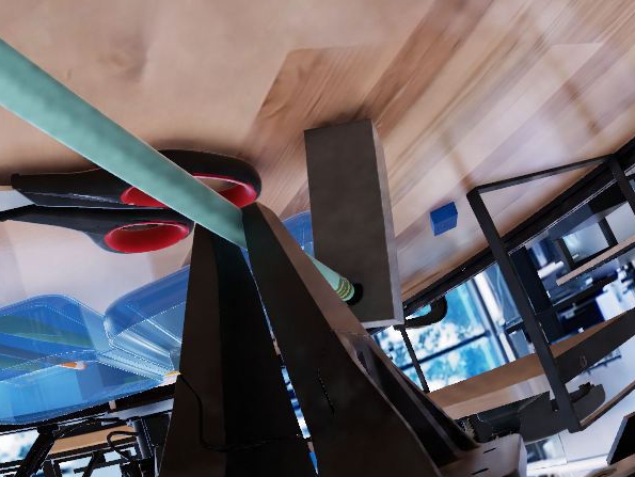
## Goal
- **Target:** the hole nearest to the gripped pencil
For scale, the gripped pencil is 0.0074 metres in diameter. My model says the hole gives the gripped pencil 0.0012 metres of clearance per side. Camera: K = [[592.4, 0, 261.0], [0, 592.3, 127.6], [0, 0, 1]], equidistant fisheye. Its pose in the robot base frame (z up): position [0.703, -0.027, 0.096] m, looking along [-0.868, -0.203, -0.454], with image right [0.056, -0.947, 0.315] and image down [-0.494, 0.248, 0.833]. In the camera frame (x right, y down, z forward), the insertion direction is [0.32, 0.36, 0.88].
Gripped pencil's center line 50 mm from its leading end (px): (292, 260)
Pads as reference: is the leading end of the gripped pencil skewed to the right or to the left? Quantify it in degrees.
0 degrees
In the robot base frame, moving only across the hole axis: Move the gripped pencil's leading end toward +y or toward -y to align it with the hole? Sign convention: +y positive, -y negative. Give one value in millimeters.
-0.6
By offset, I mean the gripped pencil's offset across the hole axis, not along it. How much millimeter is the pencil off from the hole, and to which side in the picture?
0.7 mm to the left
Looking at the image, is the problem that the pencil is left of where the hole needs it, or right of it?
It's left of it.
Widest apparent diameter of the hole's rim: 29 px
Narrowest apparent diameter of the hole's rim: 28 px
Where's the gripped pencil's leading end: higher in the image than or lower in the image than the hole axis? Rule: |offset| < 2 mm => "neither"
neither
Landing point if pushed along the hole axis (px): (347, 292)
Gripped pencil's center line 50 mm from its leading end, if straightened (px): (310, 272)
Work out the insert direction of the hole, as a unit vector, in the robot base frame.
[-0.92, -0.39, 0.00]
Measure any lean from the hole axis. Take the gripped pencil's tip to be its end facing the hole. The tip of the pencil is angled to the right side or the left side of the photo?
It is angled to the right side.
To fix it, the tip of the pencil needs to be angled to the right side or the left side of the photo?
It needs to be angled to the left side.
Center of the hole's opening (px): (349, 291)
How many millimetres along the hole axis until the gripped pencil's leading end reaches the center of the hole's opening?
Hard to tell when looking along the axis: about 0 to 7 mm. A side view would help.
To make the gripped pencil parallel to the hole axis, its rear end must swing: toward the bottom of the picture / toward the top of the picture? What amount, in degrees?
Down, 4 degrees
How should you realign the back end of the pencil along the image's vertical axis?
Tilt it down
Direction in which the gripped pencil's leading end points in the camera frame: [0.41, 0.41, 0.81]
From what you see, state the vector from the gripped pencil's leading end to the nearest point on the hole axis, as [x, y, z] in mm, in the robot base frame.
[0.3, -0.6, 0.0]
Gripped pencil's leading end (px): (346, 291)
